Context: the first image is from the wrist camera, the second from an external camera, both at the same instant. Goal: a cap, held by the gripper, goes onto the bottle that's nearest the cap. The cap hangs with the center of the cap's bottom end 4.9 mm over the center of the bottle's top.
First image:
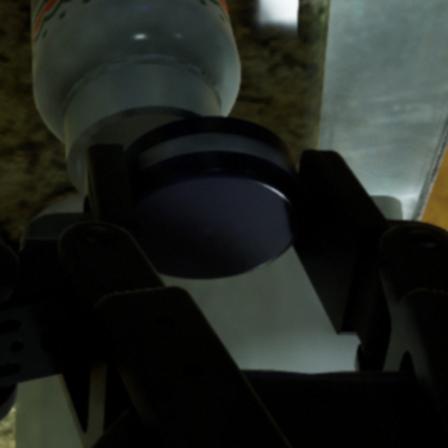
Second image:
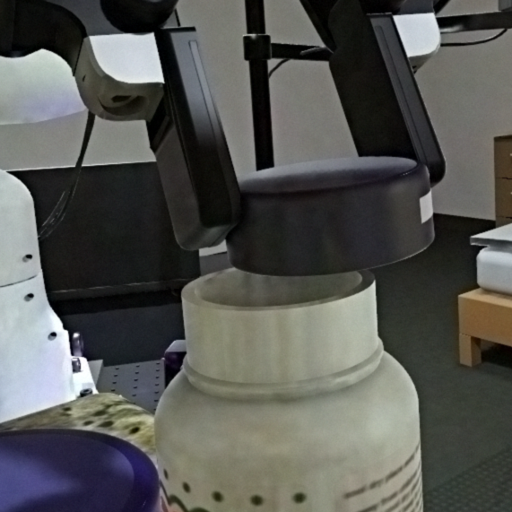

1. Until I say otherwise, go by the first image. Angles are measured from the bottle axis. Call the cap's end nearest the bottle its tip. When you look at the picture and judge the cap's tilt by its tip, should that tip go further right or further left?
The tip should go further left.
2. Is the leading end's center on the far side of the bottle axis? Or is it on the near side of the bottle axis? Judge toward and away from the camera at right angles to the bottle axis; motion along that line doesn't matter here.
far side
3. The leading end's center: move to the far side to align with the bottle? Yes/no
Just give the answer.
no
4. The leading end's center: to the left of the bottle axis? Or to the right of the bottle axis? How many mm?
11.6 mm right
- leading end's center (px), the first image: (202, 177)
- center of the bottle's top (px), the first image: (146, 162)
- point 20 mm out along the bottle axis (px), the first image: (156, 235)
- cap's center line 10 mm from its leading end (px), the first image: (206, 213)
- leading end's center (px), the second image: (332, 247)
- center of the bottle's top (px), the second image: (279, 282)
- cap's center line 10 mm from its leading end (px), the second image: (326, 196)
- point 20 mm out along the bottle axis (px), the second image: (271, 176)
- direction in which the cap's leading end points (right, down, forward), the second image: [0.10, 0.97, 0.21]
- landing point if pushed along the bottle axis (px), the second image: (333, 271)
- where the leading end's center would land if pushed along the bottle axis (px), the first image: (199, 160)
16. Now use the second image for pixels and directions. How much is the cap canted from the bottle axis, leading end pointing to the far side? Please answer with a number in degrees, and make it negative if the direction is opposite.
+2
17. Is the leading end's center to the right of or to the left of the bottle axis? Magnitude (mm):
10.4 mm right
